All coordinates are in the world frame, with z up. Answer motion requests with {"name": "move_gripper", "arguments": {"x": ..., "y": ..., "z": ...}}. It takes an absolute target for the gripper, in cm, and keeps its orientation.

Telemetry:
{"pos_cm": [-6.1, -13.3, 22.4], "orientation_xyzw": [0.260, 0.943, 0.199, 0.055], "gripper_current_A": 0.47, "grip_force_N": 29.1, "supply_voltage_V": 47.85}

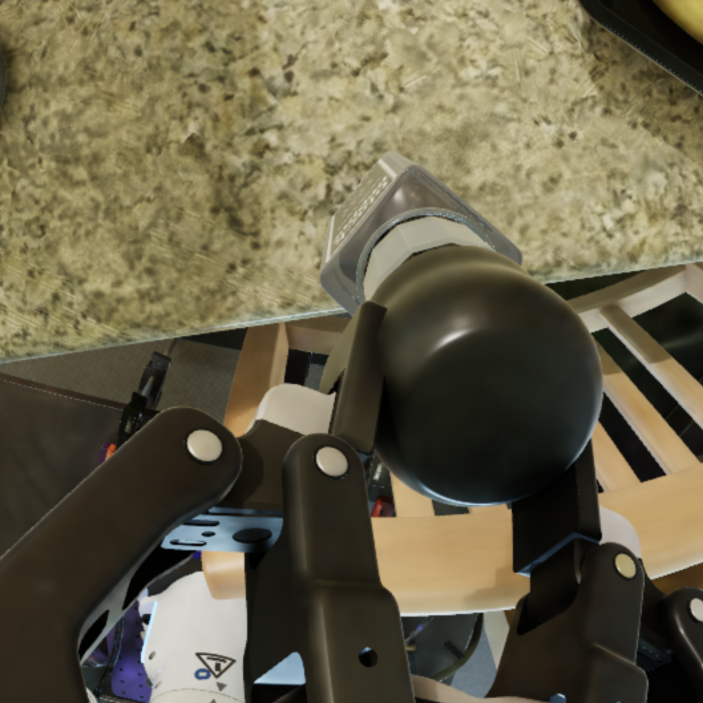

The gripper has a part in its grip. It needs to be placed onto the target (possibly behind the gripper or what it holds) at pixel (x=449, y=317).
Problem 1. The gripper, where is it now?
[-6.1, -13.3, 22.4]
